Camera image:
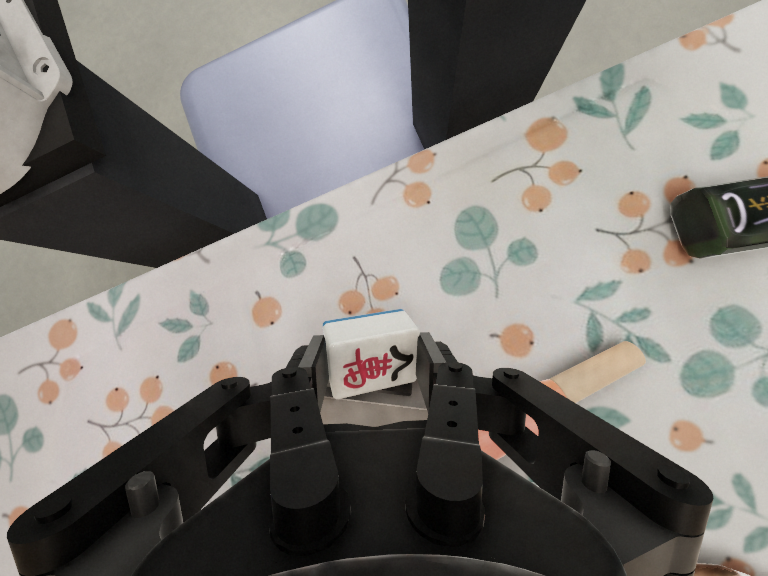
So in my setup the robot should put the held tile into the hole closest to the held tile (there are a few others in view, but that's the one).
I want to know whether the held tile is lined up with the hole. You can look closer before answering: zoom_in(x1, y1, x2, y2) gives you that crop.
zoom_in(300, 300, 450, 450)
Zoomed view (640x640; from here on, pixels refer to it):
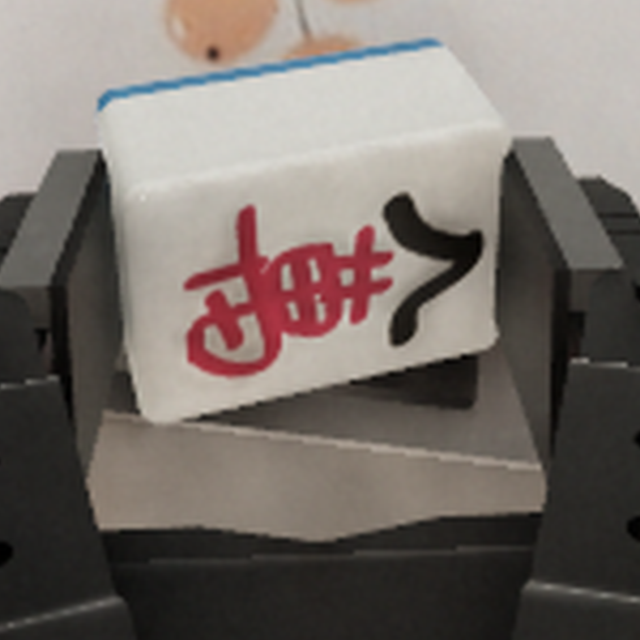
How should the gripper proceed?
Turn the held tile 26 degrees clockwise, as seen from its rear end. Move the held tile 2.7 mm further from the camera. Then guide it straight in.
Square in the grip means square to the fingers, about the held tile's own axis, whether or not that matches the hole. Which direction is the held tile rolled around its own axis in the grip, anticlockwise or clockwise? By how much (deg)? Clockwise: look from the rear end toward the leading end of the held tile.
anticlockwise, 15 degrees
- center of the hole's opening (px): (301, 323)
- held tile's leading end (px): (304, 330)
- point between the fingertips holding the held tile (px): (308, 240)
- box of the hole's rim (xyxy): [99, 248, 486, 411]
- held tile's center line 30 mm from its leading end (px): (299, 121)
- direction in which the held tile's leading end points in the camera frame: [0.00, 0.90, 0.43]
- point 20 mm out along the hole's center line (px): (302, 189)
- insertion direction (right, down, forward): [-0.02, 0.91, 0.42]
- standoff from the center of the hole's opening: 1.3 mm
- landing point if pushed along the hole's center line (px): (304, 338)
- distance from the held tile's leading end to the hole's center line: 2.7 mm
